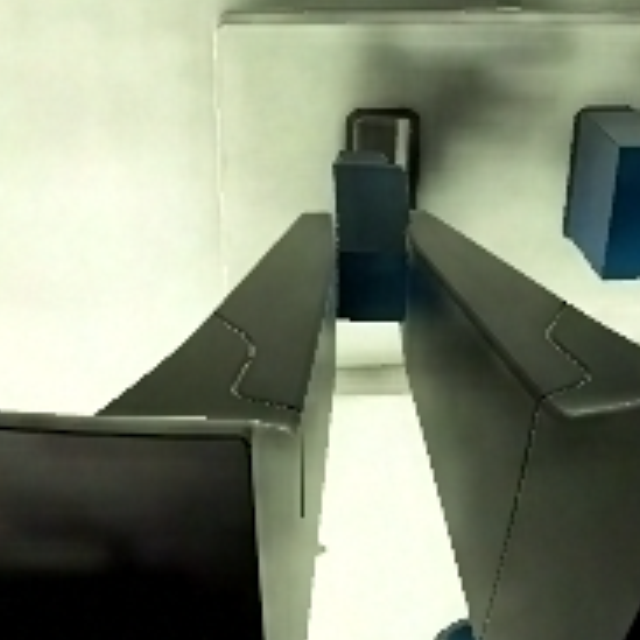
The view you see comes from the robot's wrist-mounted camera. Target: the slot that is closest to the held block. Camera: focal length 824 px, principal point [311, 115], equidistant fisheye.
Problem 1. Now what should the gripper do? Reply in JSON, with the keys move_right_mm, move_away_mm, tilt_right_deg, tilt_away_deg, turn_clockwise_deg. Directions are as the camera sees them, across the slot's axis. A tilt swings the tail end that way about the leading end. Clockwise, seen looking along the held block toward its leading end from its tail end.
{"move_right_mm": 4.7, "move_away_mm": -2.5, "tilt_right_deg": 0, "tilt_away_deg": 2, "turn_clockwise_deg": -3}
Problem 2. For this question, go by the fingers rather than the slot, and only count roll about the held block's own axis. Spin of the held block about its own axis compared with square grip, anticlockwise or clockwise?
Clockwise
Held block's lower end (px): [356, 208]
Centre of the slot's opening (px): [381, 181]
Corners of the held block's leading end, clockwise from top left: [337, 150], [383, 151], [374, 263], [330, 262]
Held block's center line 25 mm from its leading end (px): [373, 286]
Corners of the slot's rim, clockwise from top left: [357, 120], [408, 119], [403, 237], [355, 239]
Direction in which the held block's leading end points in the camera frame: [-0.03, -0.28, 0.96]
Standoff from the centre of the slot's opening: 0.21 cm
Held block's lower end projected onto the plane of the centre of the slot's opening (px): [355, 202]
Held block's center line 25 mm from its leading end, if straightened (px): [372, 291]
